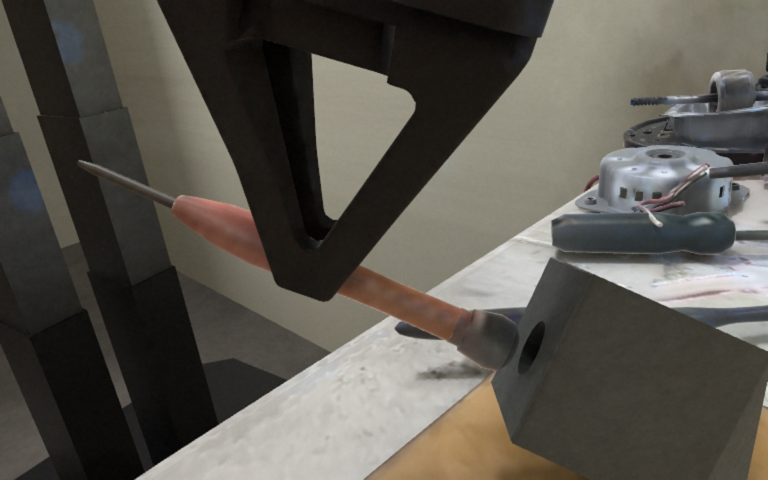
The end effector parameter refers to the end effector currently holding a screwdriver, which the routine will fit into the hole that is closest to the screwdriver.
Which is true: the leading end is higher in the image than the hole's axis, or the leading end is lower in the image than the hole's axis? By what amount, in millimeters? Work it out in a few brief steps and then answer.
Leading end at (512, 349), hole at (531, 347)
Gap along the axis ≈ 4.1 mm
Pushed straight in, it lands at (527, 356)
Its miss has a component of 9.5 px toward the bottom of the picture
Scale that way ≈ 4.07 px/mm
Offset = 9.5 / 4.07 = 2.3 mm
Answer: Lower, 2.3 mm

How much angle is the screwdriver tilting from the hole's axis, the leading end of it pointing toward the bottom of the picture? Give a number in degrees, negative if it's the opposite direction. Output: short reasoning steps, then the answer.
Leading end at (512, 349)
50 mm back along its center line: (326, 269)
If it were straight, that would be at (328, 266)
The difference has a component of 3.8 px toward the bottom of the picture
At about 4.0 px/mm, that's 3.8 / 4.0 = 1.0 mm
Its tail end leans asin(1.0 / 50) = 1° that way, so its leading end points toward the top of the picture
Answer: -1

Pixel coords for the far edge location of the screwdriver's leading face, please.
(507, 347)

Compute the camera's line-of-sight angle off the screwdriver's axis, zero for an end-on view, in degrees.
77 degrees
